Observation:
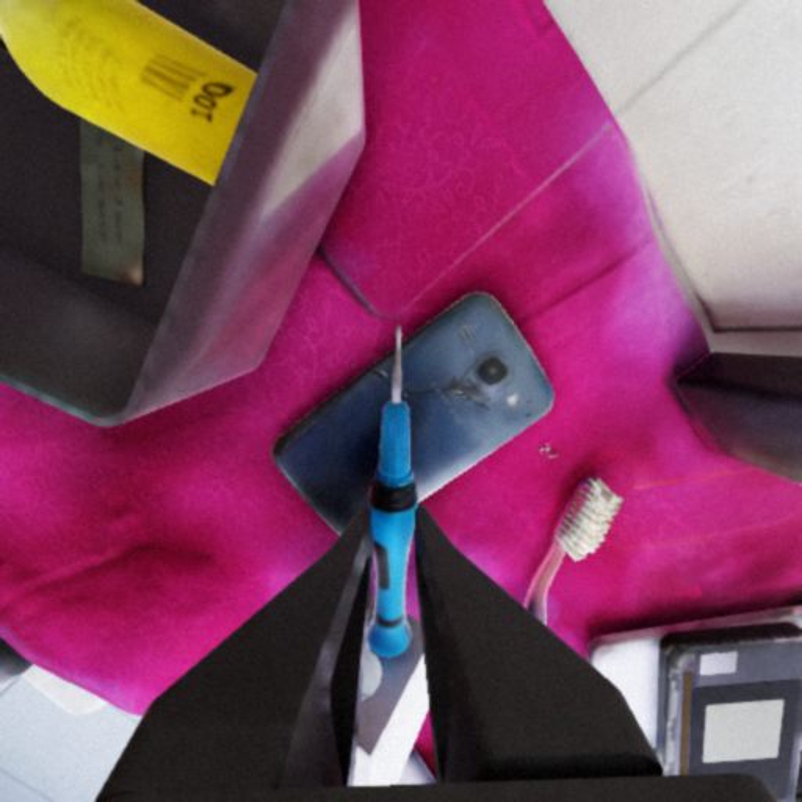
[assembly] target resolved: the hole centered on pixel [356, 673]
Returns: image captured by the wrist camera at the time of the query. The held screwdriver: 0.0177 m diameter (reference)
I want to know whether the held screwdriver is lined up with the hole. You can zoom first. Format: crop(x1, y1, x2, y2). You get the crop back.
crop(240, 450, 560, 770)
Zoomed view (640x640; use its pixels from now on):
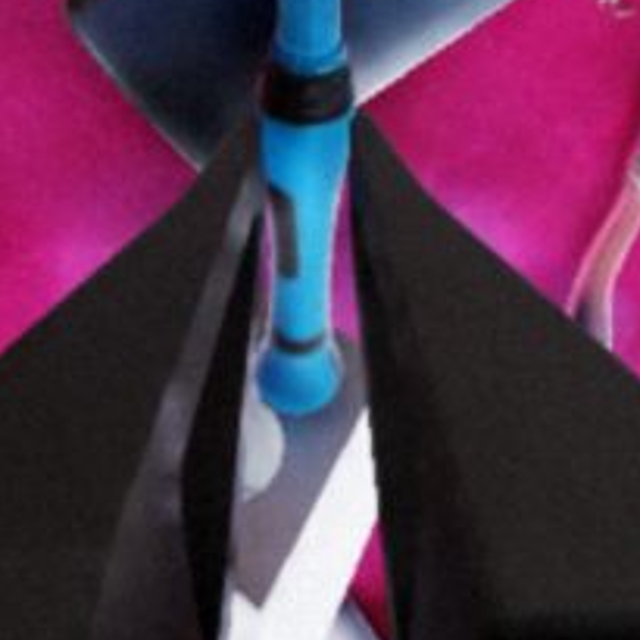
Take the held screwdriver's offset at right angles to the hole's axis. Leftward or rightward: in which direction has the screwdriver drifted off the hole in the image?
Rightward
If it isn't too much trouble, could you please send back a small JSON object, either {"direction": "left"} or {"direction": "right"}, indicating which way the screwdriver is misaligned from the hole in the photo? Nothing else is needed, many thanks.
{"direction": "right"}
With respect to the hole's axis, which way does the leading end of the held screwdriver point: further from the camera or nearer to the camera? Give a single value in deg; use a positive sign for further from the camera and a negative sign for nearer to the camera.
+3.3
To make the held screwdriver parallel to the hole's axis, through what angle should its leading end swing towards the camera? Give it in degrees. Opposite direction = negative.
+3.3
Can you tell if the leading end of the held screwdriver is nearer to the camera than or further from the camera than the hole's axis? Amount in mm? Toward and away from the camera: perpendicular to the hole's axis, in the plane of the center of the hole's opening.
further, 10.1 mm
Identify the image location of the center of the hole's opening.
(232, 446)
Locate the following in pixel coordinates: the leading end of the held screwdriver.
(297, 370)
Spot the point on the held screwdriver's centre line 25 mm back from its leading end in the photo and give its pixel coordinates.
(301, 271)
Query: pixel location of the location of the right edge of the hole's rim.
(282, 442)
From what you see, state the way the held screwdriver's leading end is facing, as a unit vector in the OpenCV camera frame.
[-0.03, 0.96, 0.28]
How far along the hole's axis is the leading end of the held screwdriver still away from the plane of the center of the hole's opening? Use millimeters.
4.4 mm
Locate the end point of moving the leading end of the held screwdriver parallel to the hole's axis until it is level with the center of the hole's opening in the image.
(297, 388)
